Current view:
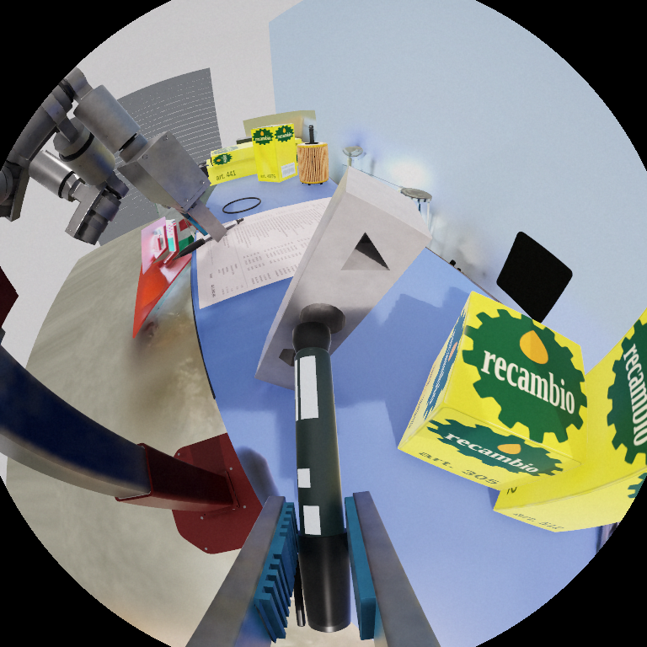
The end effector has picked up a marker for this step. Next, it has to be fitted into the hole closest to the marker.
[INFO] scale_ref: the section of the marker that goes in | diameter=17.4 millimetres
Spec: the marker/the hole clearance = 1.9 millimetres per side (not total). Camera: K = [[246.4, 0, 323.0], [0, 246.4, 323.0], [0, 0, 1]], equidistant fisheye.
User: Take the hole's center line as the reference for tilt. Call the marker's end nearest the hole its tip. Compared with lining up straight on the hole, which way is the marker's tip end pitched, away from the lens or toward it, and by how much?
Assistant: Toward the lens, 5°
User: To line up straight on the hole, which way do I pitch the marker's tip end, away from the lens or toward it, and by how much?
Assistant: Away from the lens, 5°
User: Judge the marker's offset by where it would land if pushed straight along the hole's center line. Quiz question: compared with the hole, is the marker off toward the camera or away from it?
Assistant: Away from it
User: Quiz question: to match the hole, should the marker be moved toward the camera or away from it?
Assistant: Toward it
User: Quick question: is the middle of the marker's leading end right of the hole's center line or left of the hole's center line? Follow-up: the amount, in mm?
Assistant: 4 mm left
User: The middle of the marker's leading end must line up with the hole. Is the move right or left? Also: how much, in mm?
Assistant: 4 mm right
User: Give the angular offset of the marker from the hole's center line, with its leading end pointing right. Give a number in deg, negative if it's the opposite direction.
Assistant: -11
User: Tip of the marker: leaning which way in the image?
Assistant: Left
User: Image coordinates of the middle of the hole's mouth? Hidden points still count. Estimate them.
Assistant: (322, 320)
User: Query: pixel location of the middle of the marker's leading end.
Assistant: (311, 328)
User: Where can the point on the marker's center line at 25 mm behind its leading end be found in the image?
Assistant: (313, 378)
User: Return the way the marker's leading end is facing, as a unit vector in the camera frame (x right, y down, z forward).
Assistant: [-0.06, -0.82, 0.56]
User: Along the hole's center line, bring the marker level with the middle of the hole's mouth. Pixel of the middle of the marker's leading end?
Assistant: (311, 326)
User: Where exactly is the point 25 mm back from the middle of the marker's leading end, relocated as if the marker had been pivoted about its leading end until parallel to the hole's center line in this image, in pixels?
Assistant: (302, 375)
